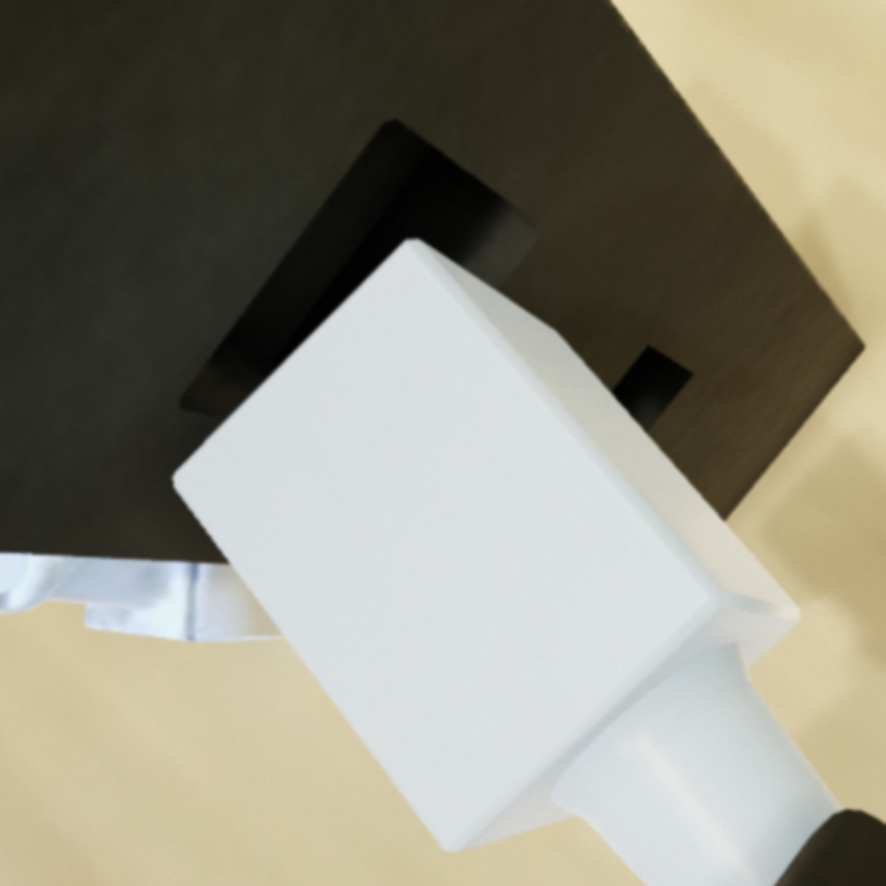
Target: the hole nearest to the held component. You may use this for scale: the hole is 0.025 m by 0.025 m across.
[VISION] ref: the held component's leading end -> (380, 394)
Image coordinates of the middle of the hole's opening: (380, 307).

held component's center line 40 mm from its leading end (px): (711, 800)
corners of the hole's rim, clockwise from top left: (389, 113), (545, 228), (374, 453), (173, 407)
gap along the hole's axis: 5.0 mm
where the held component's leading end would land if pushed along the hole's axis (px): (336, 354)
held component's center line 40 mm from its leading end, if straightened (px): (767, 745)

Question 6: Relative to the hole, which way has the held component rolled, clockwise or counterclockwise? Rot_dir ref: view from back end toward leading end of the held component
clockwise

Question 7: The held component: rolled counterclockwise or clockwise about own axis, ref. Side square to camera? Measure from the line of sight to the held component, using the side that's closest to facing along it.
counterclockwise

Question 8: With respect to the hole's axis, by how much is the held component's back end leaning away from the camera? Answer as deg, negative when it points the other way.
0

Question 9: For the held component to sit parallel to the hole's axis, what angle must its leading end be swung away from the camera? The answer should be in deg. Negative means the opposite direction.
0

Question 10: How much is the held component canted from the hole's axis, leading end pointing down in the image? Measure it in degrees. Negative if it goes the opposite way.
-8

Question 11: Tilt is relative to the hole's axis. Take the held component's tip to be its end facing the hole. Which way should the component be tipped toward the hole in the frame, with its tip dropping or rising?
dropping

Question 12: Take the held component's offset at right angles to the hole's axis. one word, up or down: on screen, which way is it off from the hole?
down

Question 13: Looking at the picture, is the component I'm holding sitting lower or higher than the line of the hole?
lower
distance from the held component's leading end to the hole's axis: 5.0 mm
